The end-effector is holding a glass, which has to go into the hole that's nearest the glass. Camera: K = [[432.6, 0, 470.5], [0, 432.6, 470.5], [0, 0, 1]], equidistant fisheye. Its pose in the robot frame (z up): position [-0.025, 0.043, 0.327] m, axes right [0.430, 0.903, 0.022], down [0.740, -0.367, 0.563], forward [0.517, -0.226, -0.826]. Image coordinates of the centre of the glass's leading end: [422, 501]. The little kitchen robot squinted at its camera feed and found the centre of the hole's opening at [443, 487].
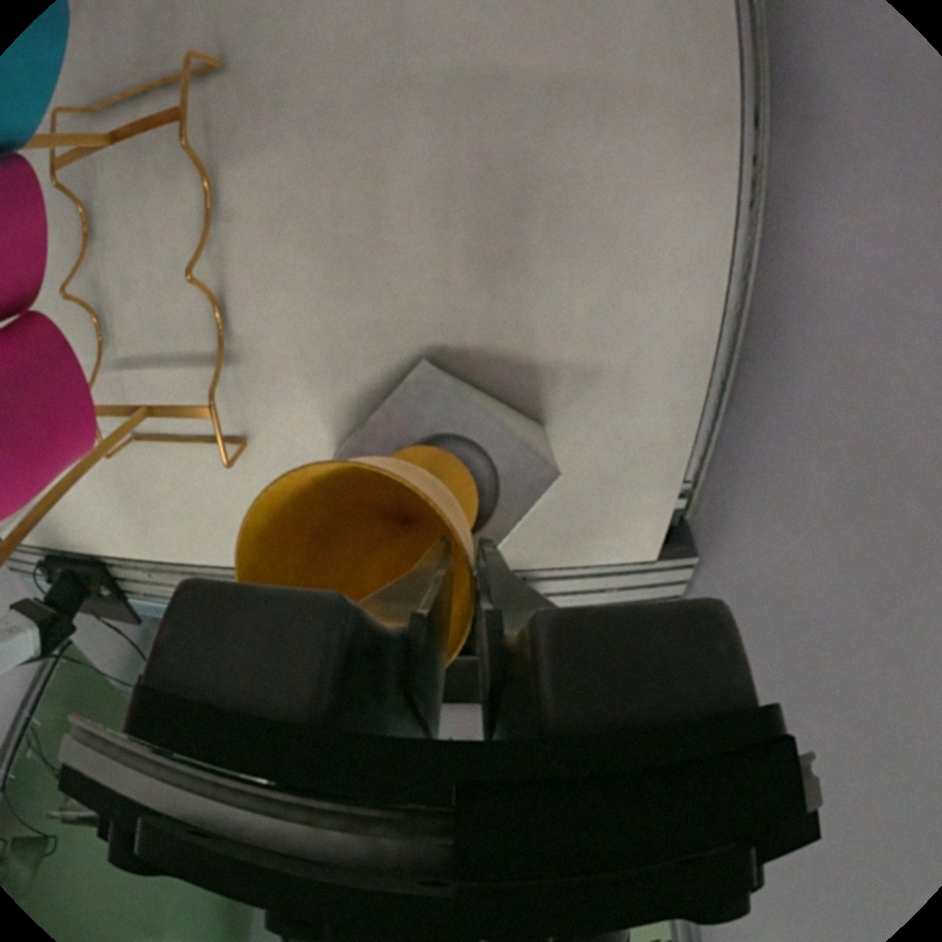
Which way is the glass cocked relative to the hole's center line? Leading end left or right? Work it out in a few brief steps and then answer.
Leading end at [422, 501]
50 mm back along its center line: [408, 516]
If it were straight, that would be at [403, 496]
The difference has a component of 5.4 px right
At about 1.68 px/mm, that's 5.4 / 1.68 = 3.2 mm
Its back end leans asin(3.2 / 50) = 4° that way, so its leading end points left
So: Left

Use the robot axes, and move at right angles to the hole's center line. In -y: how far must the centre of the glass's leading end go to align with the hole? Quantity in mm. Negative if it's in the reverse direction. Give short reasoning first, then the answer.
Move right ≈ 12.8 mm, along [0.36, 0.93, 0.11]
Move down in the image ≈ -10.2 mm, along [0.67, -0.34, 0.66]
y: 12.8 × 0.93 + -10.2 × -0.34 = 15.4 mm
So: -15.4

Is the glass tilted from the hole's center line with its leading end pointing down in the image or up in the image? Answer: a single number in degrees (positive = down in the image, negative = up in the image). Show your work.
Leading end at [422, 501]
50 mm back along its center line: [408, 516]
If it were straight, that would be at [403, 496]
The difference has a component of 19.0 px down in the image
At about 1.74 px/mm, that's 19.0 / 1.74 = 10.9 mm
Its back end leans asin(10.9 / 50) = 13° that way, so its leading end points up in the image
So: -13

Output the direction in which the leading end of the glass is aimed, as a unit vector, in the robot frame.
[0.46, -0.14, -0.88]

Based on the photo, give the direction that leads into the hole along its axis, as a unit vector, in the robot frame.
[0.65, -0.16, -0.75]

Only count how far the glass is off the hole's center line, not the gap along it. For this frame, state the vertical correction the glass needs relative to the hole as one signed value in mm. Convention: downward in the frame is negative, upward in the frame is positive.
+10.2 mm

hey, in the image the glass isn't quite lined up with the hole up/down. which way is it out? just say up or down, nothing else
down

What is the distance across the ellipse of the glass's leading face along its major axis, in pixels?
110 px

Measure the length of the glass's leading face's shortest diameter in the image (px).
106 px

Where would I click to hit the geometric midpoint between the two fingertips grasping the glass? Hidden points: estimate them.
[468, 537]

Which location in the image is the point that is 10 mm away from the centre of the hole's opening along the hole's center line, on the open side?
[441, 486]

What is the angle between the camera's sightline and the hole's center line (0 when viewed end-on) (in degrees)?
11 degrees

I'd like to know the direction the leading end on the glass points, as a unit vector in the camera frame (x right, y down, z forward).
[0.05, -0.10, 0.99]

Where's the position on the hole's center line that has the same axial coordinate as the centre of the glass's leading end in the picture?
[441, 486]

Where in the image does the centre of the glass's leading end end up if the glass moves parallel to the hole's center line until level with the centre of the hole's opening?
[426, 501]
